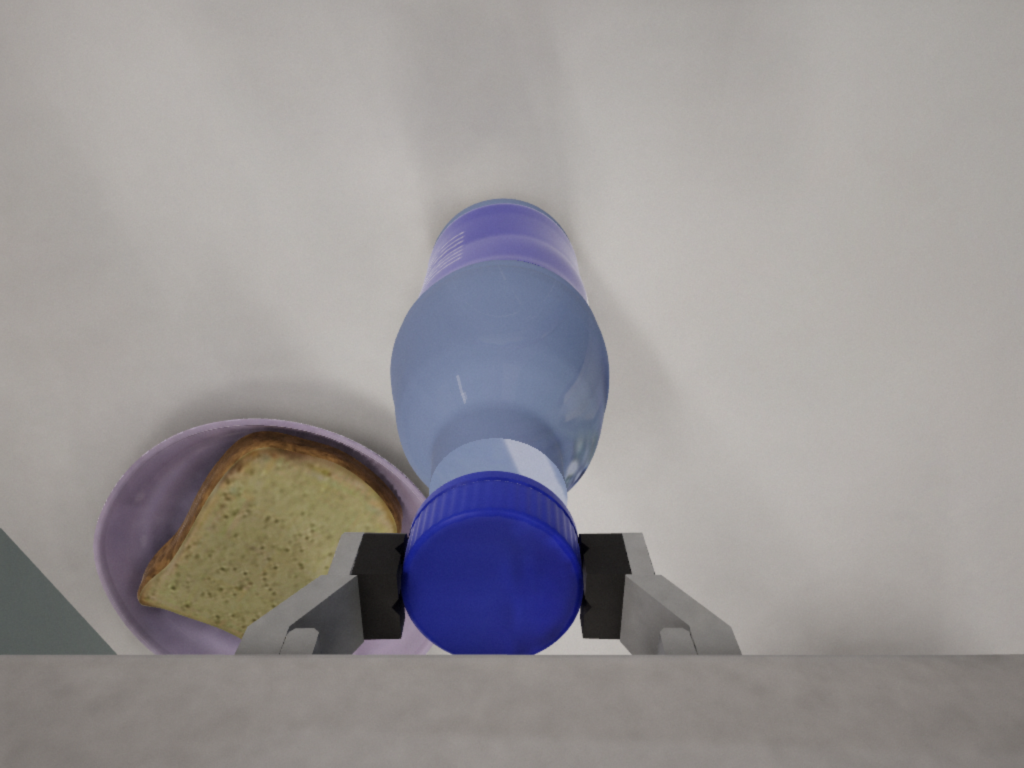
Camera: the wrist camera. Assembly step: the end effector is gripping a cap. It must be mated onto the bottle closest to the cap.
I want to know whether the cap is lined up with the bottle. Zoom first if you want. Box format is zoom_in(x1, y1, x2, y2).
zoom_in(370, 300, 700, 630)
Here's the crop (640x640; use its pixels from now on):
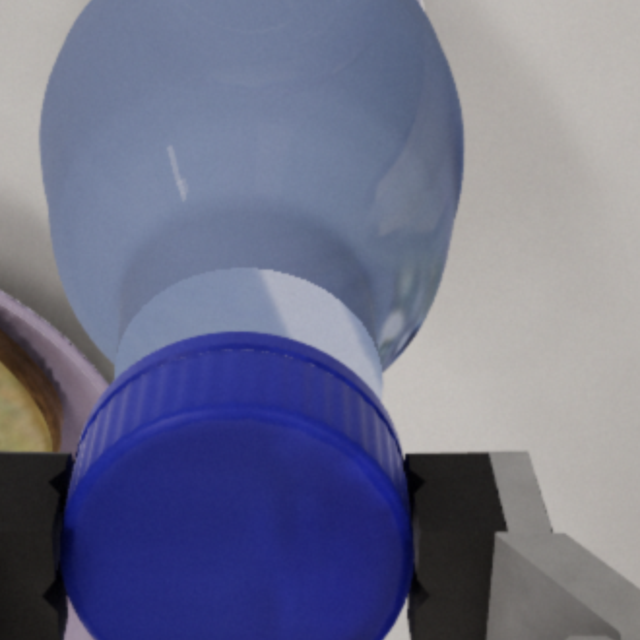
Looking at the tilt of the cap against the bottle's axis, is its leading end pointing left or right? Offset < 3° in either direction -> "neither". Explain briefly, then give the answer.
Leading end at (239, 478)
10 mm back along its center line: (237, 524)
If it were straight, that would be at (238, 531)
The difference has a component of 1.6 px left
At about 8.59 px/mm, that's 1.6 / 8.59 = 0.2 mm
Its tail end leans asin(0.2 / 10) = 1° that way, so its leading end points right
Answer: neither
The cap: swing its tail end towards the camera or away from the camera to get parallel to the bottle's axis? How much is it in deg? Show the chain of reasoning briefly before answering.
If it were straight, the cap would be seen about 38° from end-on
It's seen about 31° from end-on
Its tail end leans 38 - 31 = 7° towards the camera, so its leading end points away from the camera
Answer: 7° away
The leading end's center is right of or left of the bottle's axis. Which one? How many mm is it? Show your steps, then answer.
Leading end at (239, 478), bottle at (250, 384)
Gap along the axis ≈ 10.7 mm
Pushed straight on, it lands at (240, 426)
Its miss has a component of 8.7 px left
Scale that way ≈ 7.75 px/mm
Offset = 8.7 / 7.75 = 1.1 mm
Answer: 1.1 mm left
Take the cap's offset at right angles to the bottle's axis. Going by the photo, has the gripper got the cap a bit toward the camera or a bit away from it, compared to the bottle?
A bit away from the camera, 6.6 mm.
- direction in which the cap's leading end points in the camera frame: [0.00, -0.32, 0.95]
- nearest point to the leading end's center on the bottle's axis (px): (249, 434)
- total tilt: 6°
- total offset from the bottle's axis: 6.7 mm
